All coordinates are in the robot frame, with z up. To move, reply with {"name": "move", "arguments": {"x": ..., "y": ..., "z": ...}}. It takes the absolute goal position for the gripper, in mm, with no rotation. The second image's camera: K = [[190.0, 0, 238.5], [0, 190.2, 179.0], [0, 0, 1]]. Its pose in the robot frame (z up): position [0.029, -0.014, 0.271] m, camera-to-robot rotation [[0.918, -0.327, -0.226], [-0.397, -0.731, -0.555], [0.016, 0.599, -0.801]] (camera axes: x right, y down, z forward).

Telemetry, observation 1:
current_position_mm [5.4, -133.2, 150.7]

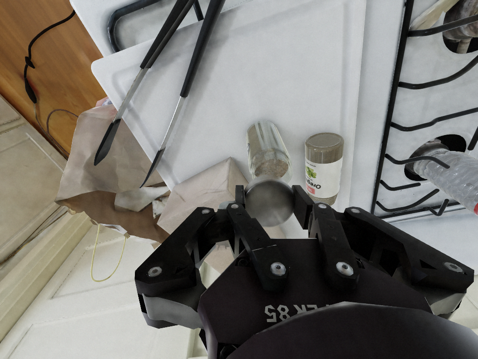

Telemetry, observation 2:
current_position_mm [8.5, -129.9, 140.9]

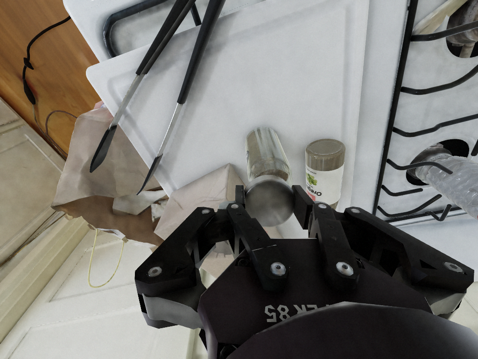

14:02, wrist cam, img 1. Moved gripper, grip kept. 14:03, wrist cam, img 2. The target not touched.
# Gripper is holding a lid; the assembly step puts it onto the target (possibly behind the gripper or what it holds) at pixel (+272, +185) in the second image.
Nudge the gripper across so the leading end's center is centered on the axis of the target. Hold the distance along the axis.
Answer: {"name": "move", "arguments": {"x": 16.1, "y": -126.4, "z": 140.9}}
